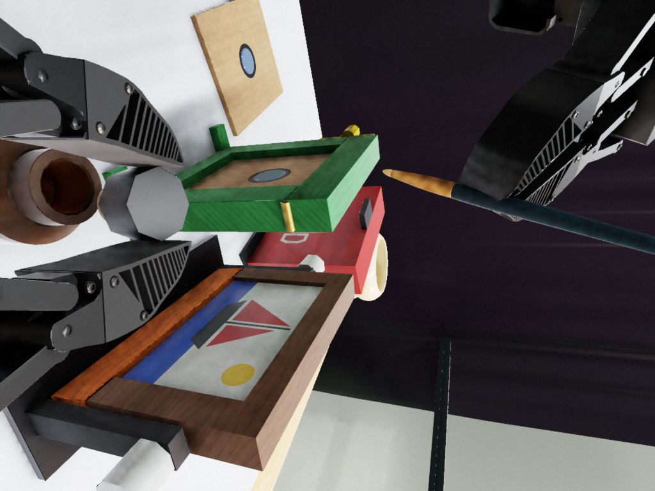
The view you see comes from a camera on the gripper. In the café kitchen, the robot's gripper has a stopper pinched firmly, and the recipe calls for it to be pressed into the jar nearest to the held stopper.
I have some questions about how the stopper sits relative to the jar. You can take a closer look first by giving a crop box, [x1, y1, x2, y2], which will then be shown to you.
[0, 100, 250, 350]
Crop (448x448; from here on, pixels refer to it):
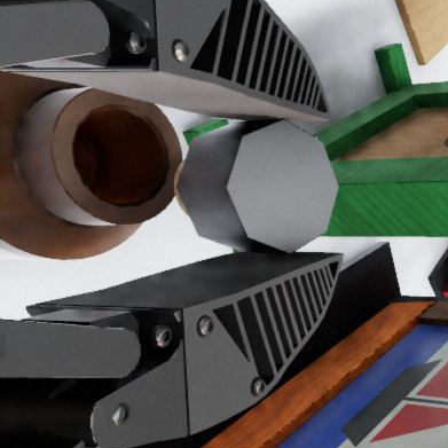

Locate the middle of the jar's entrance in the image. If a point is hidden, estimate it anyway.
(123, 156)

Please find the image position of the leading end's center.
(209, 187)

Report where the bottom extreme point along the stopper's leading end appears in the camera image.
(214, 226)

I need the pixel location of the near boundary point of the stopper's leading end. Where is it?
(171, 190)

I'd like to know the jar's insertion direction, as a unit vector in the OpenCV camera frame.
[-0.94, -0.01, 0.34]

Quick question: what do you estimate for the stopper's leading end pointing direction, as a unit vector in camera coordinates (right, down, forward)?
[-0.89, -0.04, 0.46]

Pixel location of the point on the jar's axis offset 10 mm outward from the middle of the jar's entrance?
(153, 154)

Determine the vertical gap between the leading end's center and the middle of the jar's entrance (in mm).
14.2 mm

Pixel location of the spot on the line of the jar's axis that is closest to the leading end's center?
(166, 154)

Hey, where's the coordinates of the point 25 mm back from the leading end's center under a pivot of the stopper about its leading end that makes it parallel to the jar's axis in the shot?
(287, 185)

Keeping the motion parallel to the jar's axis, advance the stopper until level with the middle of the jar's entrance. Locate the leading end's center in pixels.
(169, 188)

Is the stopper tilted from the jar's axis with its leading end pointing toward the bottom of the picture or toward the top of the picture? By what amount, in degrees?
up, 0.4°

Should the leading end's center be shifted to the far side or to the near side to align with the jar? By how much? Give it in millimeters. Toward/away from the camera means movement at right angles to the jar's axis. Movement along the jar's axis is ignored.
near side, 11.5 mm

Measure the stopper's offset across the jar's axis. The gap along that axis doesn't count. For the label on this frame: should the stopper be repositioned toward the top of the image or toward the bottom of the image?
Top

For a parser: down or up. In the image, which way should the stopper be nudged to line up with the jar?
up

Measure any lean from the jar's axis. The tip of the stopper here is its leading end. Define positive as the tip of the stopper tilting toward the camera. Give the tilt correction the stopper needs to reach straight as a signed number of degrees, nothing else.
7.9

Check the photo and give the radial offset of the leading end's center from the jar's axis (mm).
14.4 mm
